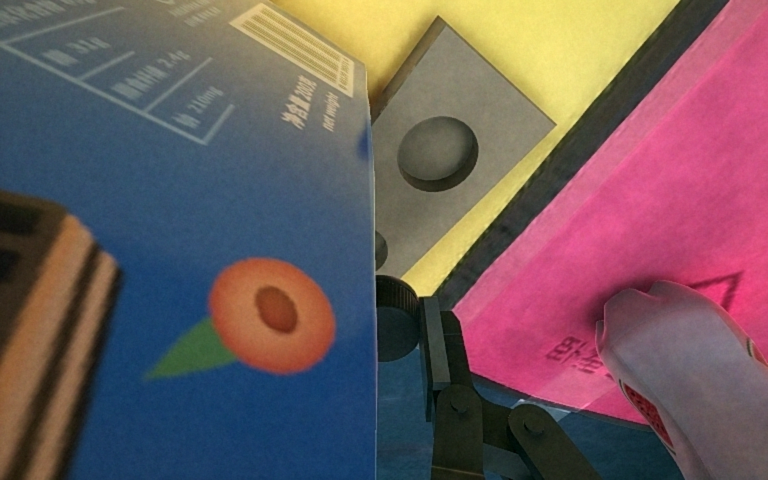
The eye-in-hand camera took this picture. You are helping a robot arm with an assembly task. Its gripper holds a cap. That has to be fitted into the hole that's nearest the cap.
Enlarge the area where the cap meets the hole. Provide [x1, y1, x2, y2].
[270, 230, 480, 440]
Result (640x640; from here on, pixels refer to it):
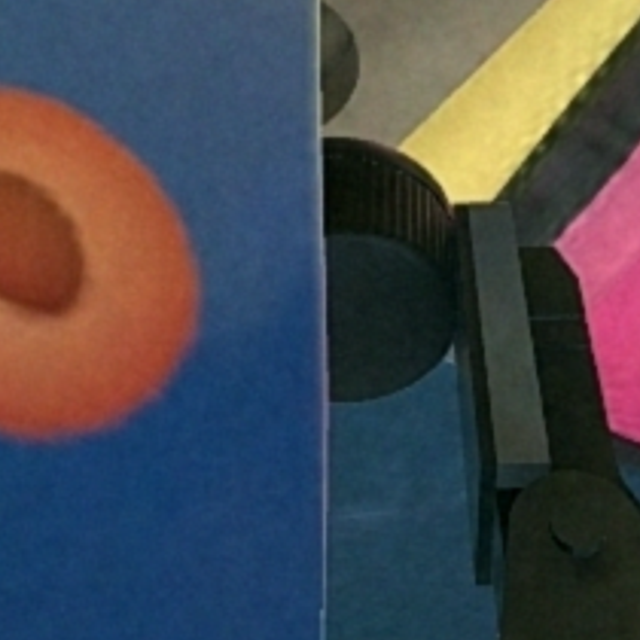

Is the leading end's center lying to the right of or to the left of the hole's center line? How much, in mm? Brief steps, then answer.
Leading end at (338, 227), hole at (253, 67)
Gap along the axis ≈ 33.1 mm
Pushed straight in, it lands at (328, 67)
Its miss has a component of 74.2 px to the right
Scale that way ≈ 6.55 px/mm
Offset = 74.2 / 6.55 = 11.3 mm
=> 11.3 mm right

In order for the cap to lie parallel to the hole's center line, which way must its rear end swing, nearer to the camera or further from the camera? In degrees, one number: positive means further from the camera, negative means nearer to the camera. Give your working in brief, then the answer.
Leading end at (338, 227)
10 mm back along its center line: (336, 281)
If it were straight, that would be at (342, 286)
The difference has a component of 5.1 px nearer to the camera
At about 5.36 px/mm, that's 5.1 / 5.36 = 1.0 mm
Its rear end leans asin(1.0 / 10) = 6° that way, so its leading end points further from the camera
=> 6

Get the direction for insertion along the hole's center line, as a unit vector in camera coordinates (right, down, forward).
[-0.05, -0.61, 0.79]

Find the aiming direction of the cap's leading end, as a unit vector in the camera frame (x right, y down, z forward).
[0.02, -0.53, 0.85]

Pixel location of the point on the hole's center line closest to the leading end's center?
(251, 228)
